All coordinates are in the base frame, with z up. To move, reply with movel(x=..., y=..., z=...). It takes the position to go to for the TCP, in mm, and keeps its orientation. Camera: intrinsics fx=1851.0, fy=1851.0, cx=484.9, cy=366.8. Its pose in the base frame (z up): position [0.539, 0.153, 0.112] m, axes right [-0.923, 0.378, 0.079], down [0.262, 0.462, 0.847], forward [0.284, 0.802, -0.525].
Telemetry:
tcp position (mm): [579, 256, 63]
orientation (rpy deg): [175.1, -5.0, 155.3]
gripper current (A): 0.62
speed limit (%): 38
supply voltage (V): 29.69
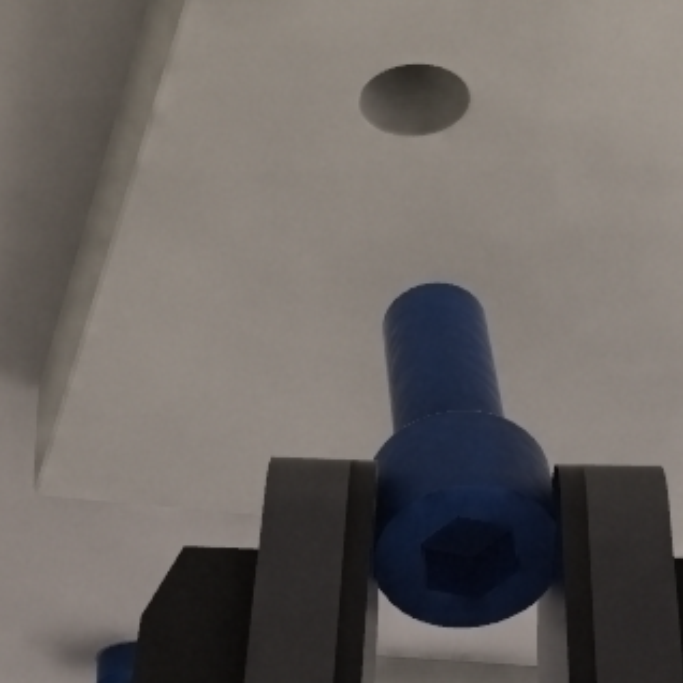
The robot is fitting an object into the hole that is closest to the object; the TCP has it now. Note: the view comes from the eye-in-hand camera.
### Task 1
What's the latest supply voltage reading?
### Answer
29.69 V
